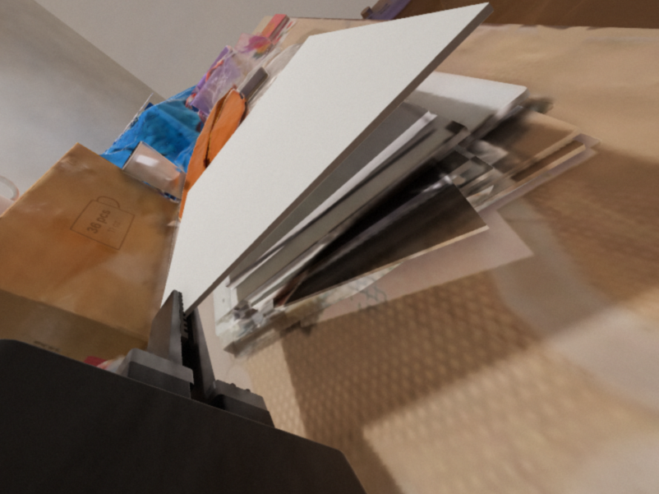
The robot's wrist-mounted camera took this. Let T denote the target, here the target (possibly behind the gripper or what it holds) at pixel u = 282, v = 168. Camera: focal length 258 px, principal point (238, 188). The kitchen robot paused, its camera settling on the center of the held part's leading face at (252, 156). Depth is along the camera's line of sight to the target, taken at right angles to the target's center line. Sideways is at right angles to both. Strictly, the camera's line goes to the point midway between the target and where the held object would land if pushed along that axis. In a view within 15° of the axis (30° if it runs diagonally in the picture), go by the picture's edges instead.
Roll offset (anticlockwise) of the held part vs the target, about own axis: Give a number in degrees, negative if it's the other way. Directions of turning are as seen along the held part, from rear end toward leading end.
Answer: 1
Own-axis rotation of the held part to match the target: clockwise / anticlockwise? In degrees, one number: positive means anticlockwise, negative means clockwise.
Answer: -1
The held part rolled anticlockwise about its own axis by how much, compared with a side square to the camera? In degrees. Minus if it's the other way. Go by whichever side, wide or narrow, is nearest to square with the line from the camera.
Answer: -13
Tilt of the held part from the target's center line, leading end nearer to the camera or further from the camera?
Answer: Nearer
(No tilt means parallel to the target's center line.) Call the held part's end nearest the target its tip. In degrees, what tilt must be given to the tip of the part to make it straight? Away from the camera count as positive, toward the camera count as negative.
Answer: +6°
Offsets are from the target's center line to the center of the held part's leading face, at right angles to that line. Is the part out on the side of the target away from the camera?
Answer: No
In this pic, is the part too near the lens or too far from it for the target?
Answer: Too near
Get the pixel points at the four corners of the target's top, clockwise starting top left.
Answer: (328, 73), (429, 110), (224, 288), (216, 194)
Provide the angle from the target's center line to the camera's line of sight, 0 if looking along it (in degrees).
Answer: 60
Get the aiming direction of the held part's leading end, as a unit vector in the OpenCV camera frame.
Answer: [0.79, 0.52, 0.33]
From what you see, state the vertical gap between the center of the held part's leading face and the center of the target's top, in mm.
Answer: 58.0
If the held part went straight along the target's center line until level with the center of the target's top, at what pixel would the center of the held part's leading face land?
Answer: (300, 192)
